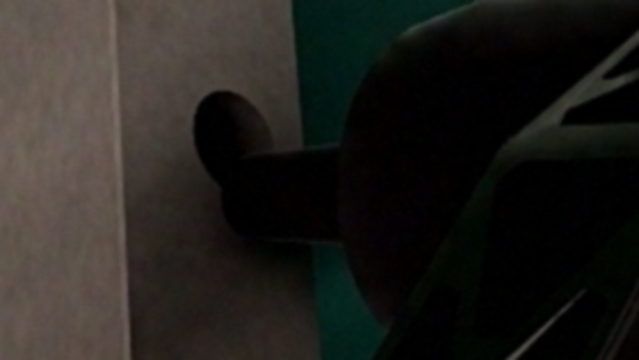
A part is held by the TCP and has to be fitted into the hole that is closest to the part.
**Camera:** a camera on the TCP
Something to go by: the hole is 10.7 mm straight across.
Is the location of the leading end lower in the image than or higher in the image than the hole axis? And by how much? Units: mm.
5.3 mm lower

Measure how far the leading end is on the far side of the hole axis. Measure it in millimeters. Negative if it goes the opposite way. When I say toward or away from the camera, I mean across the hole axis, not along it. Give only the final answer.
-2.3

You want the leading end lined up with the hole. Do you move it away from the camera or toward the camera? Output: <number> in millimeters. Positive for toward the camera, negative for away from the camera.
-2.3

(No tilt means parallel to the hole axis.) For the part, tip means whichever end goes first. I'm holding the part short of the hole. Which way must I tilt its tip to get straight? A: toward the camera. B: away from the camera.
A

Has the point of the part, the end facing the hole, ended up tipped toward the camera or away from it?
Away from it

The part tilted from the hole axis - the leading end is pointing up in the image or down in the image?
up
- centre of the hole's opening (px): (235, 143)
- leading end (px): (252, 196)
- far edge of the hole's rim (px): (269, 128)
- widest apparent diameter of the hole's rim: 112 px
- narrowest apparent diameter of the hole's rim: 75 px
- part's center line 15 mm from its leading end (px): (364, 193)
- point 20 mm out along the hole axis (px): (383, 74)
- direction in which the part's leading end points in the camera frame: [-0.68, 0.09, 0.73]
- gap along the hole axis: 1.4 mm
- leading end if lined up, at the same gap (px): (244, 138)
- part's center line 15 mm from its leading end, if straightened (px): (364, 147)
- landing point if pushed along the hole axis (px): (242, 200)
